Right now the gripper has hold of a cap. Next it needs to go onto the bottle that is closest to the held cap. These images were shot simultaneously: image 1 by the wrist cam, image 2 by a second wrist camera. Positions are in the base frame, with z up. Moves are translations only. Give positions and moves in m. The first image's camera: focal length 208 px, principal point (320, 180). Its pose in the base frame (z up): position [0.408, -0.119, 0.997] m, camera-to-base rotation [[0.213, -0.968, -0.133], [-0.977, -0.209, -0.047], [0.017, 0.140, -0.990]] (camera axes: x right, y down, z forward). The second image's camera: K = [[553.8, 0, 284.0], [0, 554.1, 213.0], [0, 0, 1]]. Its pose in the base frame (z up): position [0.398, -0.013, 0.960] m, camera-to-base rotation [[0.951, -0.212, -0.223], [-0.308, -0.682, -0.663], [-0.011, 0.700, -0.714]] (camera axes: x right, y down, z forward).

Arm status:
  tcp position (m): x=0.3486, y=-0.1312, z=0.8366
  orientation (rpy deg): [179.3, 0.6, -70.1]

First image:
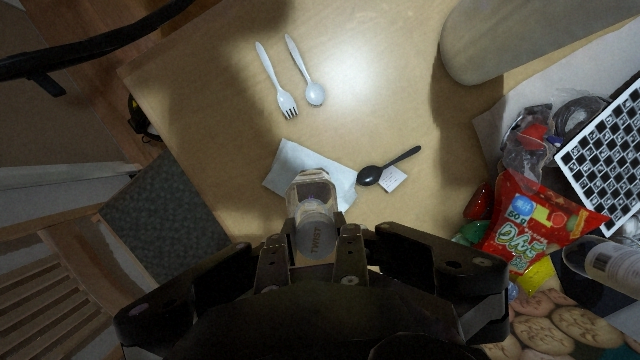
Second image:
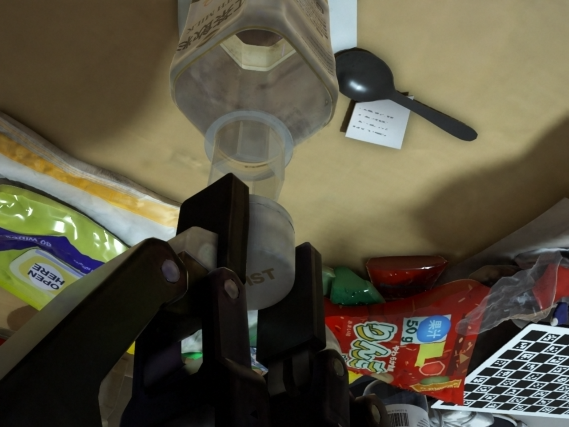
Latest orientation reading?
[179.3, 0.6, -70.1]

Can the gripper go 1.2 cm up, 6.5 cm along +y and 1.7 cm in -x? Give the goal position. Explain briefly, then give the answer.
Now at x=0.3486, y=-0.1312, z=0.8366
Move by x=-0.0170, y=0.0650, z=0.0120
x: 0.3486 - 0.0170 = 0.3316
y: -0.1312 + 0.0650 = -0.0662
z: 0.8366 + 0.0120 = 0.8486
Answer: x=0.3316, y=-0.0662, z=0.8486
